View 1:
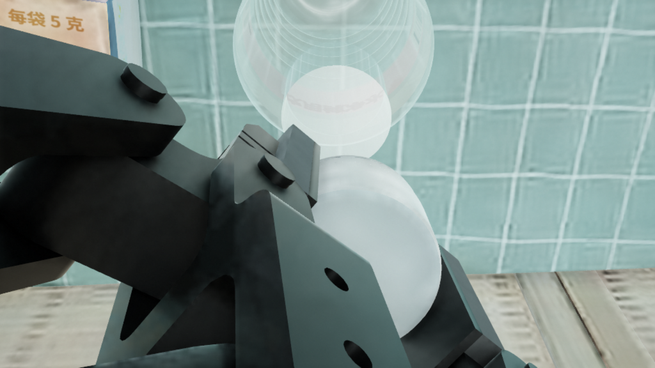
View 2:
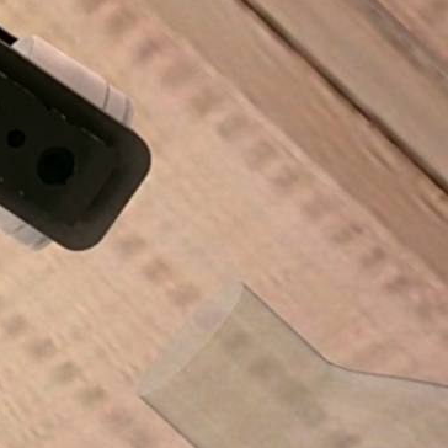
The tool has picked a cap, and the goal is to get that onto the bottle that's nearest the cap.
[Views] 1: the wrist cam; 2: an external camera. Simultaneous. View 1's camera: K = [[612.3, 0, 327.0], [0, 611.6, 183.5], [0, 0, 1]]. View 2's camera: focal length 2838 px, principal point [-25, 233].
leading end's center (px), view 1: [345, 229]
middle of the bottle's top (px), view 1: [336, 118]
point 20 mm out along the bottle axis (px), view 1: [337, 154]
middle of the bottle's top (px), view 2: [189, 338]
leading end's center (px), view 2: [81, 175]
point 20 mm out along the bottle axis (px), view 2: [103, 259]
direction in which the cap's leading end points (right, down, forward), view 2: [0.82, 0.54, 0.21]
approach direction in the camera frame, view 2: [0.73, 0.67, 0.11]
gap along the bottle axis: 31 mm
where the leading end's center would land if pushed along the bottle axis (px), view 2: [214, 298]
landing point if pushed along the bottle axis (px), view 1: [342, 161]

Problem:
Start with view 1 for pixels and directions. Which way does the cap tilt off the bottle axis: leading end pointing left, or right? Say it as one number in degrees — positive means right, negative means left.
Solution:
-1

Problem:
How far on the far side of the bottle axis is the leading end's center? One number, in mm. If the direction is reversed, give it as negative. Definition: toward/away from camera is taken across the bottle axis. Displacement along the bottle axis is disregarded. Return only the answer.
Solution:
11

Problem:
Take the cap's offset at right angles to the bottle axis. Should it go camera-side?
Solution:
Yes.

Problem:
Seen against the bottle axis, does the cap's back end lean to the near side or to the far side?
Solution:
near side

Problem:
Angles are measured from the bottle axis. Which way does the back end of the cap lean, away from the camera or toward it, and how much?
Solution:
Toward the camera, 11 degrees.

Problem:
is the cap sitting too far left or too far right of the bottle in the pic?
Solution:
too far right

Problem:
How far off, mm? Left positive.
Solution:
-1 mm

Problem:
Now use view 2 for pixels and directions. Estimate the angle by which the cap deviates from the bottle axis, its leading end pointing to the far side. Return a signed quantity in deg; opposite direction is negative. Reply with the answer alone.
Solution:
6

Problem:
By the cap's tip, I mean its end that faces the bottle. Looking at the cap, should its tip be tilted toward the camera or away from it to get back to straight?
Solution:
toward
